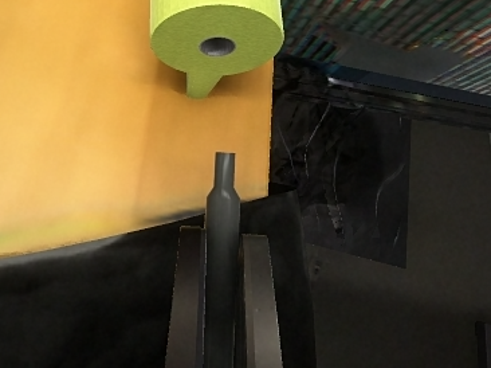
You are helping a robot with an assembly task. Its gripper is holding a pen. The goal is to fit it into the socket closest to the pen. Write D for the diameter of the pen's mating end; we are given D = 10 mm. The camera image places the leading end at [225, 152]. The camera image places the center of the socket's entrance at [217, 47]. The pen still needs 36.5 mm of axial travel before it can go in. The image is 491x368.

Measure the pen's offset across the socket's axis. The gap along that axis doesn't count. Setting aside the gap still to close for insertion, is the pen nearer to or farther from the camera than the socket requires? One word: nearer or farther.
nearer
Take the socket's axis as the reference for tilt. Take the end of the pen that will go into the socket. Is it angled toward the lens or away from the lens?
Toward the lens
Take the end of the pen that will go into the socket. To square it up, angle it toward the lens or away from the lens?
Away from the lens
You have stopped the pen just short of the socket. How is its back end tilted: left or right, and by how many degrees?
Left, 6°
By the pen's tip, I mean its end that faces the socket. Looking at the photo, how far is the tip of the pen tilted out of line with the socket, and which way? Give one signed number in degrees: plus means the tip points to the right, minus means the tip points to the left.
6°
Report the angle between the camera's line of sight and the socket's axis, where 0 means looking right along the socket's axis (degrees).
59°
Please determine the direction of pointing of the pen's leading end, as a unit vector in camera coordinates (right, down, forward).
[0.05, -0.99, 0.09]
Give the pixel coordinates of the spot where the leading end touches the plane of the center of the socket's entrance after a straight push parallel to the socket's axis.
[219, 43]
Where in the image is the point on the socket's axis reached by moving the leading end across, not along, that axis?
[222, 154]
